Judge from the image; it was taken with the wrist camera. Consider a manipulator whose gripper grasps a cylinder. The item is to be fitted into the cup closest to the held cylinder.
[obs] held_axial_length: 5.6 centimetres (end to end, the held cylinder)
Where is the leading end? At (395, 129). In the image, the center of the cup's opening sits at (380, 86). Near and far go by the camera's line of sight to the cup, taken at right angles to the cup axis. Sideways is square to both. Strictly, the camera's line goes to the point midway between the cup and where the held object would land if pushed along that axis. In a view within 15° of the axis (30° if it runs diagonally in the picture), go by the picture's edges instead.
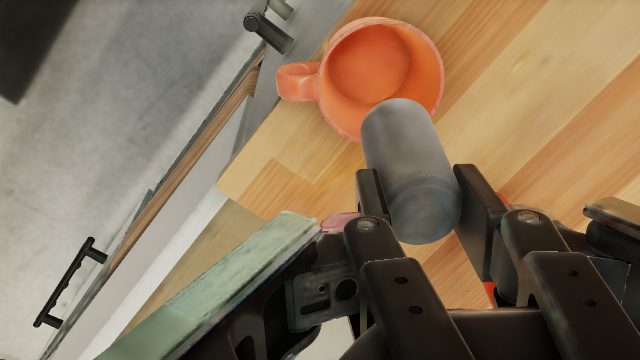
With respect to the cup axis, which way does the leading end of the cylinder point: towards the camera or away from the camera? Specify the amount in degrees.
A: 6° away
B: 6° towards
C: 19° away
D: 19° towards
B
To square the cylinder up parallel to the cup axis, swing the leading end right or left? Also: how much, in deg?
left, 5°
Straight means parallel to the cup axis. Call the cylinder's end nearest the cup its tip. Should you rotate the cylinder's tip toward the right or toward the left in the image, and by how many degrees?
Toward the left, 5°
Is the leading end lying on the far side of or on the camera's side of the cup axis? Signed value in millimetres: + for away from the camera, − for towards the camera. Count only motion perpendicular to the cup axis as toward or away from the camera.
7
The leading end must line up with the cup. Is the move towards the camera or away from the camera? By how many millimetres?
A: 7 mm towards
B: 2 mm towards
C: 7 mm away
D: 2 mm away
A
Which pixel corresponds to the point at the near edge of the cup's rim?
(352, 32)
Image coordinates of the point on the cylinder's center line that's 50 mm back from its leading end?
(419, 207)
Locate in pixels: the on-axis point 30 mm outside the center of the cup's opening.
(392, 107)
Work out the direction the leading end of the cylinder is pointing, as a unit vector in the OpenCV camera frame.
[-0.03, -0.57, 0.82]
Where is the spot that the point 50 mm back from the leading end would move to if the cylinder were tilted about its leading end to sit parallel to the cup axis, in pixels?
(424, 188)
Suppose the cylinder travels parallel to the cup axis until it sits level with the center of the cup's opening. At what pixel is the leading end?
(381, 101)
